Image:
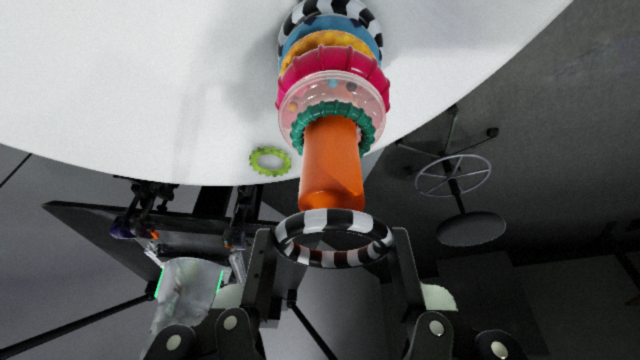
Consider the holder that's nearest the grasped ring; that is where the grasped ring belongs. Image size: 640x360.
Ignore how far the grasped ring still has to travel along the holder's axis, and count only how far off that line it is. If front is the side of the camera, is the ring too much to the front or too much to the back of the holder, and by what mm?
Too much to the front, 9.2 mm.
